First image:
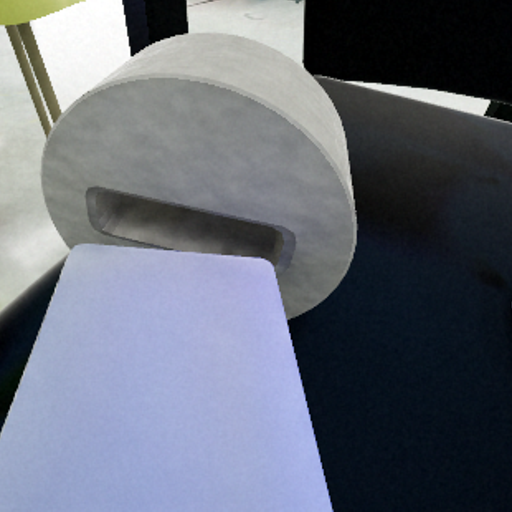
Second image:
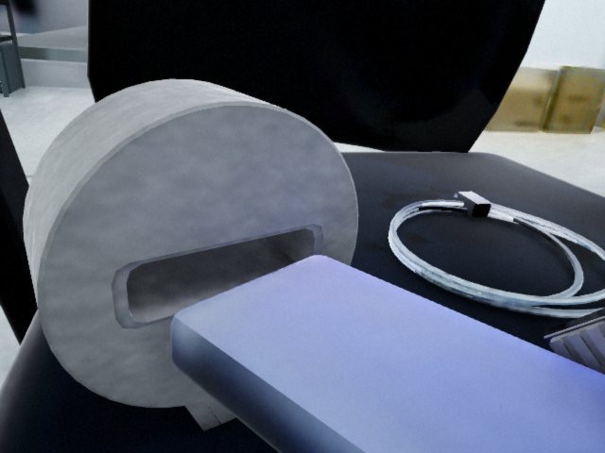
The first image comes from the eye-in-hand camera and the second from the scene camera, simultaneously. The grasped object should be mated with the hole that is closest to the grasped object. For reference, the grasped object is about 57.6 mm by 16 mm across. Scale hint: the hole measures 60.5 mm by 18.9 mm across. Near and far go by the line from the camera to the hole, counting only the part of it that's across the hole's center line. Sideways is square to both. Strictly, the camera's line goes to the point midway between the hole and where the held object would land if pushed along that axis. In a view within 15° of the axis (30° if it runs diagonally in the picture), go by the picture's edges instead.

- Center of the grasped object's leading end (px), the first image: (173, 264)
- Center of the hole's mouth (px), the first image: (184, 231)
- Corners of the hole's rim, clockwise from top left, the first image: (93, 188), (287, 230), (275, 273), (99, 231)
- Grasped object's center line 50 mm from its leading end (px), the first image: (161, 475)
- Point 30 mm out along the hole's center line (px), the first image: (151, 311)
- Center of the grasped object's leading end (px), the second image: (253, 298)
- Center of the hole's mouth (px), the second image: (232, 271)
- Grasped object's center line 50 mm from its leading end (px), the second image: (415, 390)
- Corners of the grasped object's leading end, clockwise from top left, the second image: (167, 311), (316, 251), (311, 289), (167, 361)
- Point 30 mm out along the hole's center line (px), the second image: (285, 328)
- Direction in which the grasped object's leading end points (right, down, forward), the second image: [-0.76, -0.30, 0.57]
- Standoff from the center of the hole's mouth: 12.8 mm
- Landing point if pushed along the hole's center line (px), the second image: (233, 276)
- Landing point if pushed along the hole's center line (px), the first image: (185, 234)

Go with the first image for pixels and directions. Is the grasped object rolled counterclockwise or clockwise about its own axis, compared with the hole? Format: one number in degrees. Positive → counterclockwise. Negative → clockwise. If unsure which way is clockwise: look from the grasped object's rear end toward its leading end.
-4

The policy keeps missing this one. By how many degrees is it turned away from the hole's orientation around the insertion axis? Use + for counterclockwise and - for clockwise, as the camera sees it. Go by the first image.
-4°

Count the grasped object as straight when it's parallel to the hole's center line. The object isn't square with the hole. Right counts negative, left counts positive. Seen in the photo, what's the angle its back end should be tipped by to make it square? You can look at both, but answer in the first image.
14°

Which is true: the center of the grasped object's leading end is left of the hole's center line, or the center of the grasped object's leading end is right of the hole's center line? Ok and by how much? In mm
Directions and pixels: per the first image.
Right, 0.6 mm

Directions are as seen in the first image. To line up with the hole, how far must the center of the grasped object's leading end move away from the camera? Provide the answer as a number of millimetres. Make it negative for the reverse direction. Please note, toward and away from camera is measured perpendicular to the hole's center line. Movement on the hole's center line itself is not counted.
-1.5

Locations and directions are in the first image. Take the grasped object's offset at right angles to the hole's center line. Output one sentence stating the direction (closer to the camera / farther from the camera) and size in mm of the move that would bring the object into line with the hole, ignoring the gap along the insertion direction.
Move it 1.5 mm closer to the camera.

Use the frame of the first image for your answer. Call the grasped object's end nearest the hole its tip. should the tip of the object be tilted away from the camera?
no

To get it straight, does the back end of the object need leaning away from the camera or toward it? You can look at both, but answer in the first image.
Away from the camera

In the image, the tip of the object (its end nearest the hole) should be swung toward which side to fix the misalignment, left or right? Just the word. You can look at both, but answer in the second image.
right

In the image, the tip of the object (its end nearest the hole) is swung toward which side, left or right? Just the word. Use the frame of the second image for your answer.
left
